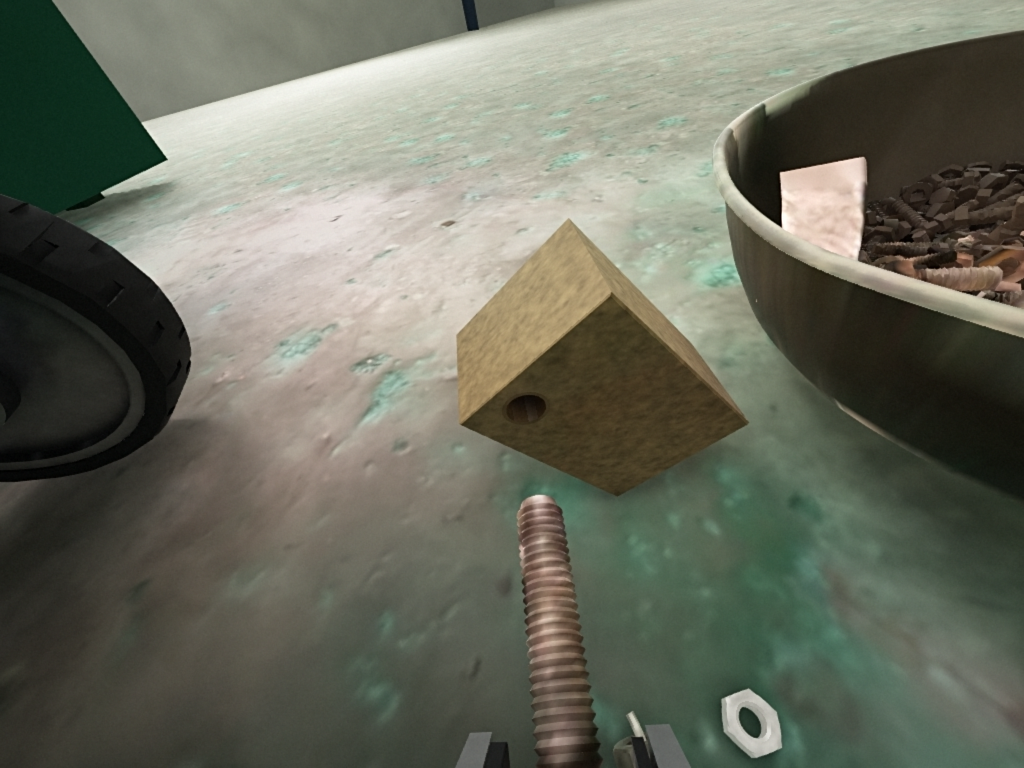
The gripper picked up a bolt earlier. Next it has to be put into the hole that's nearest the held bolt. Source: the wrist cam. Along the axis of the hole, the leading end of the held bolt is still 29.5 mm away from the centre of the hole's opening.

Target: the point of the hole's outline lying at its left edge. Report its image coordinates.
(506, 412)
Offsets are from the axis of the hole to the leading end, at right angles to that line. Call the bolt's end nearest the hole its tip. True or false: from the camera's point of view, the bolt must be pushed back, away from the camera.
False
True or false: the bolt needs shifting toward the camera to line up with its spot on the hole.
True
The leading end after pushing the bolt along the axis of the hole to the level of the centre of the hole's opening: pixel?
(522, 417)
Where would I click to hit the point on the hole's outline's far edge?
(528, 421)
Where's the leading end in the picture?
(538, 504)
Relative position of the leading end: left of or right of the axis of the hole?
Left
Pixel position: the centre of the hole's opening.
(526, 409)
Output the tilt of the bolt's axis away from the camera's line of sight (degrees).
62
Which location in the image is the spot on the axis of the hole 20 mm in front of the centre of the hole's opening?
(537, 464)
